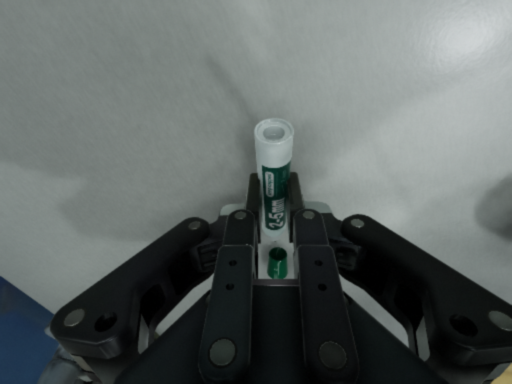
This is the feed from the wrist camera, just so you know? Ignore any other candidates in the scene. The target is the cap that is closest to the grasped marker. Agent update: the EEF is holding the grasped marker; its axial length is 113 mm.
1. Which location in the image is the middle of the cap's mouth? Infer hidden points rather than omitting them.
(277,253)
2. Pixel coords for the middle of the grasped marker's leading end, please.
(275,239)
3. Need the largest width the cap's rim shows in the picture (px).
16 px
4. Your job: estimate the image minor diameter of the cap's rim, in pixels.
12 px
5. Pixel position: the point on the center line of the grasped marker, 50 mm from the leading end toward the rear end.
(275,205)
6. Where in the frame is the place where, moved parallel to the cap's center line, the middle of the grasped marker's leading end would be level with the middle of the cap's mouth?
(274,253)
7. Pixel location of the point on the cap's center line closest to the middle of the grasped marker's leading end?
(278,239)
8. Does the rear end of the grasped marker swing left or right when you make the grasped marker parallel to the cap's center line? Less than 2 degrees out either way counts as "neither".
neither
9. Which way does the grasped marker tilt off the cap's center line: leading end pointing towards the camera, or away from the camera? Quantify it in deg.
away, 18 degrees
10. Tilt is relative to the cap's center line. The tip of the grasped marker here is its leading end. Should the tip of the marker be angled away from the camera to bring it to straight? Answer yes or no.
no
